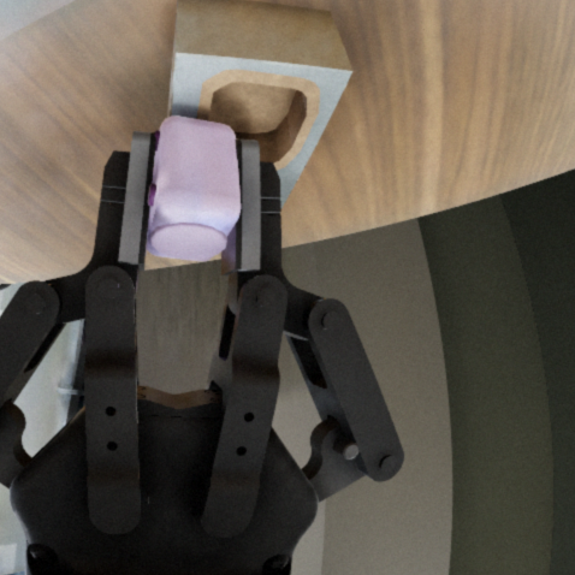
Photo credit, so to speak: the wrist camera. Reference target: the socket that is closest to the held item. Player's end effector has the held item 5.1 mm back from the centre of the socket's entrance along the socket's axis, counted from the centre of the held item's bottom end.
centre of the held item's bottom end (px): (190, 147)
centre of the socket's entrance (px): (253, 128)
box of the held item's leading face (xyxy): [152, 110, 233, 178]
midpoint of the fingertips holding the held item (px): (192, 168)
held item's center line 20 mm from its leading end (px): (189, 202)
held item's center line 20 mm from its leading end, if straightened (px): (189, 203)
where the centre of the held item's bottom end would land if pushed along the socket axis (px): (190, 134)
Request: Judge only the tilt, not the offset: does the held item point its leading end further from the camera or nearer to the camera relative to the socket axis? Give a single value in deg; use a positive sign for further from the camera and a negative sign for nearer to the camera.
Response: 1
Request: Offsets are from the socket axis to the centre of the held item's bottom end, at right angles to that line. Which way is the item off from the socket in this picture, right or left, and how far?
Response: Left, 20.3 mm
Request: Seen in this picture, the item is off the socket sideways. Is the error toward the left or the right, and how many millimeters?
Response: Toward the left, 20.3 mm
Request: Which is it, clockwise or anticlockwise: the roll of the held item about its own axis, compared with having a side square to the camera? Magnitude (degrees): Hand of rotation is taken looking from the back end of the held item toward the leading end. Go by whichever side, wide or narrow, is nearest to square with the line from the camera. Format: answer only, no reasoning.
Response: 11° clockwise
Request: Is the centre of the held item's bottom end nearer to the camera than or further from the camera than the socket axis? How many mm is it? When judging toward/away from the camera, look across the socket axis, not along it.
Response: 1.7 mm further
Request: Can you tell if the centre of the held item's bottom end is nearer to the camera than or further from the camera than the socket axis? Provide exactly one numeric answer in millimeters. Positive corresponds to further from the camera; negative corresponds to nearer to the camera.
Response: 1.7
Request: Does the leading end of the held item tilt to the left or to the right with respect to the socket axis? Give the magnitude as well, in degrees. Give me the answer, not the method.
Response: 0°
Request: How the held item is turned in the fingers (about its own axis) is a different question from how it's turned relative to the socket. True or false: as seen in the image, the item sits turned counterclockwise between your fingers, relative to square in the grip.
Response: False
